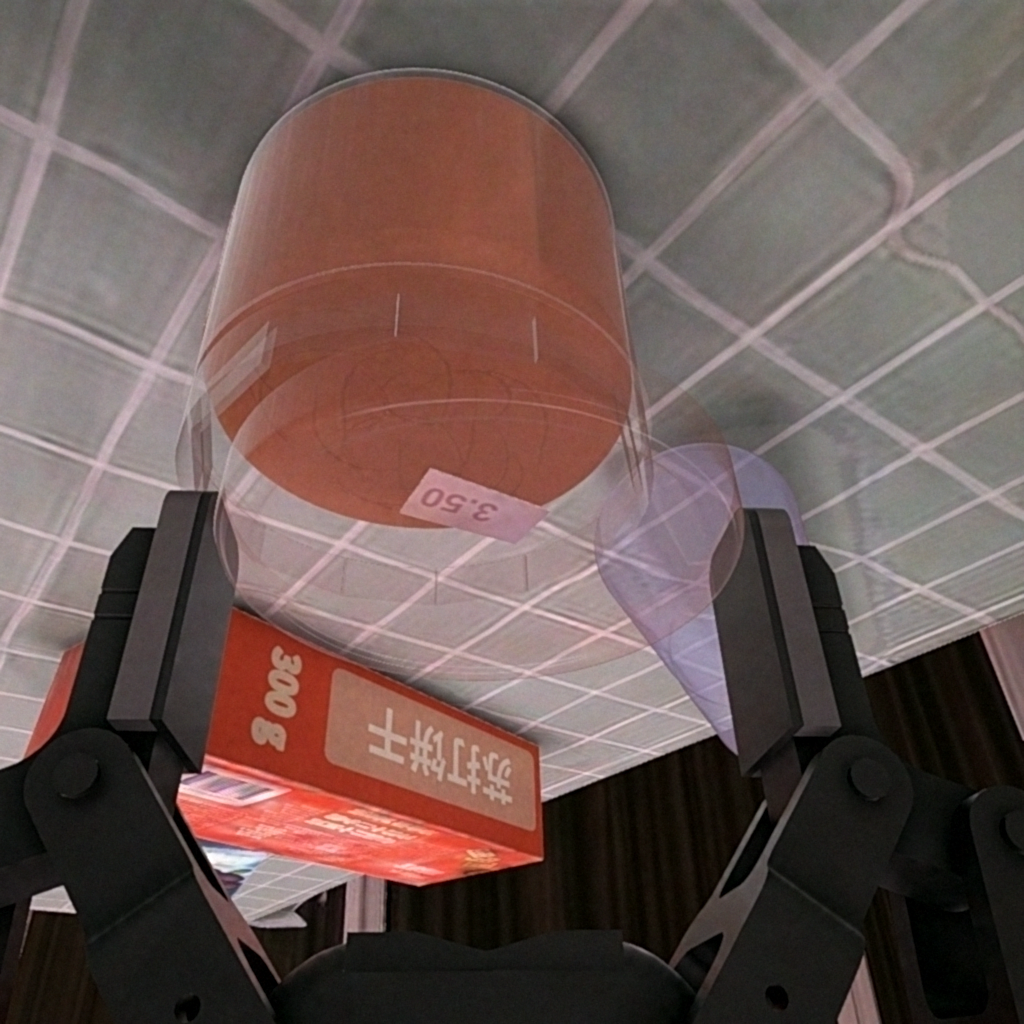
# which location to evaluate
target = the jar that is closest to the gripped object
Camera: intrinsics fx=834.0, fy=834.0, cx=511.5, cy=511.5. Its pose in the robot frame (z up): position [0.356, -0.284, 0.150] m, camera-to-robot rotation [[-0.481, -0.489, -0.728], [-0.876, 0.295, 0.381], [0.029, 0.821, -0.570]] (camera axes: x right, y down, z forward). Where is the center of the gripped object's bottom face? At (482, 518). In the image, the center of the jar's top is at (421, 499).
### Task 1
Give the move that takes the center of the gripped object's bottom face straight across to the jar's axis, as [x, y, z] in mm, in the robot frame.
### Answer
[5.1, 8.9, 0.0]
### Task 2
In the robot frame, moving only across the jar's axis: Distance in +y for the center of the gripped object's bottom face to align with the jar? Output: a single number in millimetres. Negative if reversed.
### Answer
8.9
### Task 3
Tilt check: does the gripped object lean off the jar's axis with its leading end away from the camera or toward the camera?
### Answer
away
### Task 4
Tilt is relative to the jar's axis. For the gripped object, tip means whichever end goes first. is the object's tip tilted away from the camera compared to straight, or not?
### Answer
yes
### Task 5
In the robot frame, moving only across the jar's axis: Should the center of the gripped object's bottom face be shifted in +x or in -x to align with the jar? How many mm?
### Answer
5.1 mm +x
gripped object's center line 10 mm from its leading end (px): (482, 568)
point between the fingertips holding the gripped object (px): (482, 508)
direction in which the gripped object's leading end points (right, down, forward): [-0.02, -0.80, 0.59]
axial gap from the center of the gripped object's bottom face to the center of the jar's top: 4.0 mm
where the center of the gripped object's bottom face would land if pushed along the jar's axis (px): (481, 498)
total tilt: 2°
